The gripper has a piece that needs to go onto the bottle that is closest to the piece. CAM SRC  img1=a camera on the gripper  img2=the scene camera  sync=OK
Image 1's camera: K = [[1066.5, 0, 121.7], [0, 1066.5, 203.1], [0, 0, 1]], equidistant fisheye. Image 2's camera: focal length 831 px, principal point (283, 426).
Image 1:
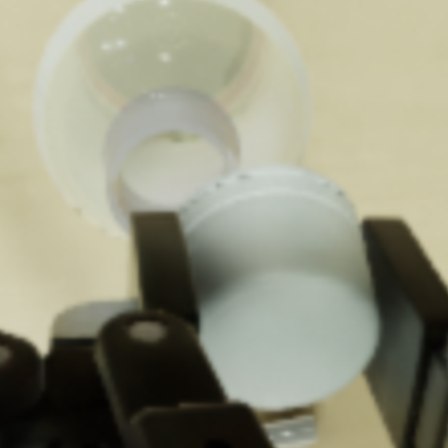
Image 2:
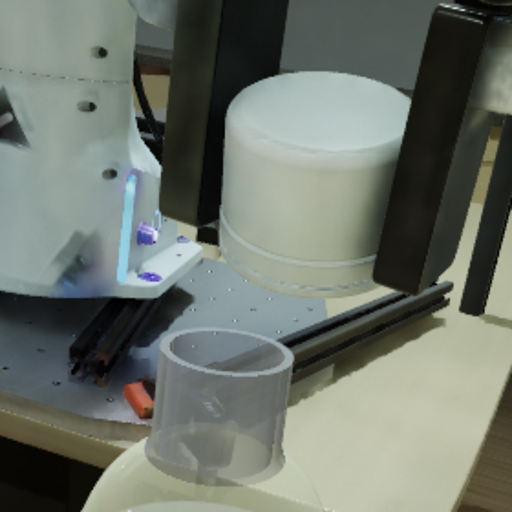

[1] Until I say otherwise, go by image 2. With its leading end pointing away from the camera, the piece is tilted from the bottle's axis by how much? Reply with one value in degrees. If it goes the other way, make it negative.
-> 20.3

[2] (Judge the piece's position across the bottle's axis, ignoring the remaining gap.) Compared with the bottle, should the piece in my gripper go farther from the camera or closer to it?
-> It should go farther from the camera.

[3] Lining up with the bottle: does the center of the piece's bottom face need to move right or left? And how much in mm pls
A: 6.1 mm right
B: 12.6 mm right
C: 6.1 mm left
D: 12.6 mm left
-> D

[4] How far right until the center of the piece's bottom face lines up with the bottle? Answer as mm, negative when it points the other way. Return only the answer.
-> -12.6

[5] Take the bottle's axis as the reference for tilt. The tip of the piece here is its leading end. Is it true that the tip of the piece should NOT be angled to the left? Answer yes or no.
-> no

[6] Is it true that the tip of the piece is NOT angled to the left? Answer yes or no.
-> yes

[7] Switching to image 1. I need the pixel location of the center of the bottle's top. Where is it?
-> (174, 188)

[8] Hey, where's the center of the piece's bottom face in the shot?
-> (262, 239)

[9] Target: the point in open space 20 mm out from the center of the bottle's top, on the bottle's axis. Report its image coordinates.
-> (175, 224)

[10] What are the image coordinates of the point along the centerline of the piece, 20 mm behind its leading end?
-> (278, 327)

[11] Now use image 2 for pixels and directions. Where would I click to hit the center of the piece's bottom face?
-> (314, 245)

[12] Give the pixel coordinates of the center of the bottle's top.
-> (228, 349)

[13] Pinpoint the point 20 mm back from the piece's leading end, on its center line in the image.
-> (323, 130)

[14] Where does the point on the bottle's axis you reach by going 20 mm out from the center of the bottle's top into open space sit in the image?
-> (240, 242)

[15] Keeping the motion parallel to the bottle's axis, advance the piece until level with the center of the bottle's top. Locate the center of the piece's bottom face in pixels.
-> (295, 371)

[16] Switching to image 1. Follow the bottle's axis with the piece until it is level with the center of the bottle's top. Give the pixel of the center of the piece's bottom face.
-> (251, 197)

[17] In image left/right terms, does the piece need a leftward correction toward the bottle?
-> Yes

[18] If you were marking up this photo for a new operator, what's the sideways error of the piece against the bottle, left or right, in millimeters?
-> Right, 13.7 mm
